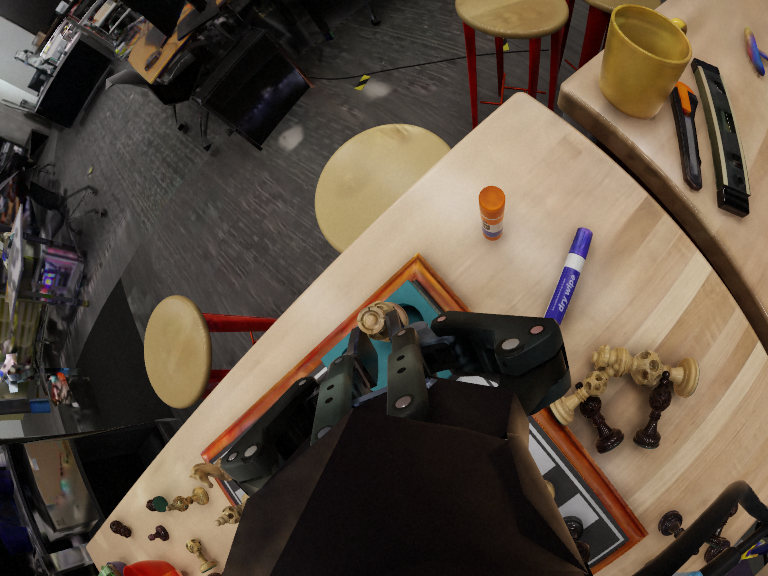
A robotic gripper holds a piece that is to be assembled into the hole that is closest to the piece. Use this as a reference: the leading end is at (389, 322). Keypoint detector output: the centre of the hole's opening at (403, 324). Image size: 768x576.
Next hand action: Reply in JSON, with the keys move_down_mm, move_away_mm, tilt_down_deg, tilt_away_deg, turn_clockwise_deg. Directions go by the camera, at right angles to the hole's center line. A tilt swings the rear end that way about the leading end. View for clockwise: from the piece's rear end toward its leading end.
{"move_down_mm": 0.3, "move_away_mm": -9.4, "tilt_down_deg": 0, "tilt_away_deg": 9, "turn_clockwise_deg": 0}
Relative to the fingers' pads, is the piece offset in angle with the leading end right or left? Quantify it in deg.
0 degrees
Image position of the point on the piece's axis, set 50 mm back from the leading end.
(377, 320)
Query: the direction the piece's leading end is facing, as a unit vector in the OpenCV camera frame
[0.15, 0.12, 0.98]
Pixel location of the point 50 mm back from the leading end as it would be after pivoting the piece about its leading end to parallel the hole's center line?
(365, 318)
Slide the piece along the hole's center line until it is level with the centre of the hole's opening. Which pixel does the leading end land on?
(391, 322)
